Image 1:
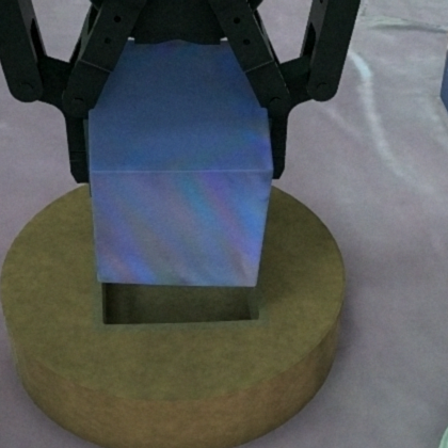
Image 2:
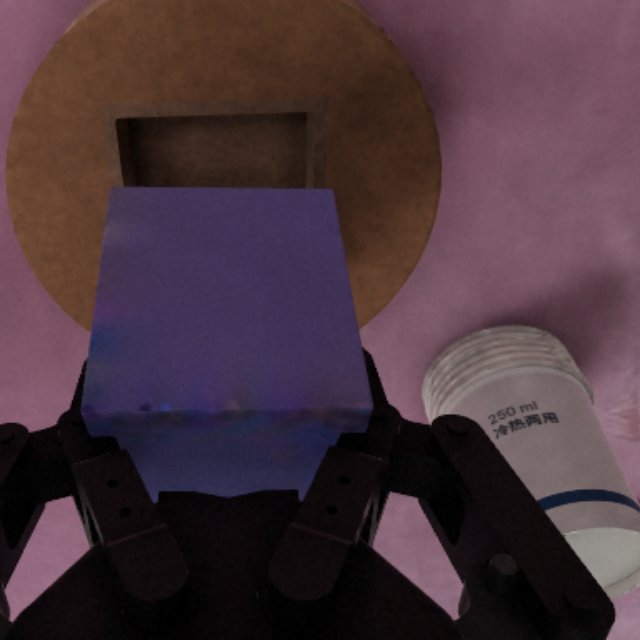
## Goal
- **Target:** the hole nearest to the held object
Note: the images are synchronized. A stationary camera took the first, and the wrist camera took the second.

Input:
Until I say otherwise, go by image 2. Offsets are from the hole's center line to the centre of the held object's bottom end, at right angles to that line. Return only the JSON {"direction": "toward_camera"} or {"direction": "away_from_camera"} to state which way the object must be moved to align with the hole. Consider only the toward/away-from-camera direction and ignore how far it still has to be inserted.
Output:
{"direction": "toward_camera"}
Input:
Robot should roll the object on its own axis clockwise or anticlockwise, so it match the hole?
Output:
anticlockwise
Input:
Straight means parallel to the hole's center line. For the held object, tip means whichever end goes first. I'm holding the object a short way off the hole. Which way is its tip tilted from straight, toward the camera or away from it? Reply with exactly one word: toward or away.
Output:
toward
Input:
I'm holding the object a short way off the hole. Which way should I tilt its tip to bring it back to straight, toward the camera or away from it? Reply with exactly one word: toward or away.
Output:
away
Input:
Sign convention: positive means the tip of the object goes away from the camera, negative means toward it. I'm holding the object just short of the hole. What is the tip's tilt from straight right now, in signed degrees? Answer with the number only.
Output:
-14.8
